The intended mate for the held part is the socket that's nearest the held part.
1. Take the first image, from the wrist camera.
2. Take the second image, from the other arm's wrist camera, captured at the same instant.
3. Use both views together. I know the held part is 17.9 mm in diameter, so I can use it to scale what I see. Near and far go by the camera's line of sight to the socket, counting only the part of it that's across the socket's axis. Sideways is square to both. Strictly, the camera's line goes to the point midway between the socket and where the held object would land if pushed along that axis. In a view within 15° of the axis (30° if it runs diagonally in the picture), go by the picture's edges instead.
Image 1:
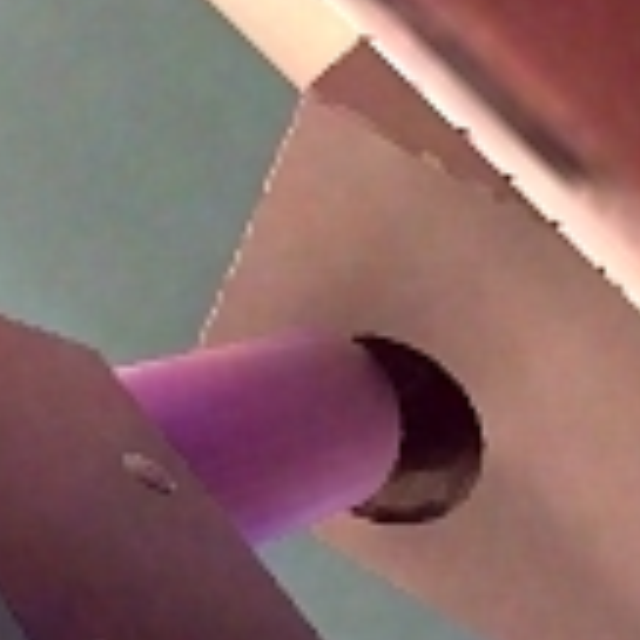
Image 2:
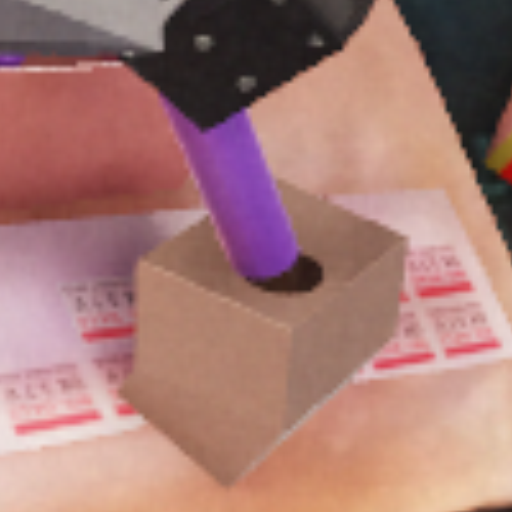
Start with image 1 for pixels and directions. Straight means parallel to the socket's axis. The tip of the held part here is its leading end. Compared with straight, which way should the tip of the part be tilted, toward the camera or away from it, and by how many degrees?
Toward the camera, 14°
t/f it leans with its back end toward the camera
true
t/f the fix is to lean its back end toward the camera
false
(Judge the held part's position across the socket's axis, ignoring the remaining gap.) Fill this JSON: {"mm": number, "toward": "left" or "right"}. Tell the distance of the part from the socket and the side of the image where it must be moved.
{"mm": 5, "toward": "right"}
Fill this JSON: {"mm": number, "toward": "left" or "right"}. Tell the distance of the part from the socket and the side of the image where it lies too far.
{"mm": 5, "toward": "left"}
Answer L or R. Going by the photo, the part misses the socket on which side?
L
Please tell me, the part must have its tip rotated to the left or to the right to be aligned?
To the left.
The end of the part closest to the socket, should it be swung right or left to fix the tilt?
It should be swung left.
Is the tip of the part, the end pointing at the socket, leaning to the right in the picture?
Yes
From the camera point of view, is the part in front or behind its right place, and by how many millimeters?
In front, 1 mm
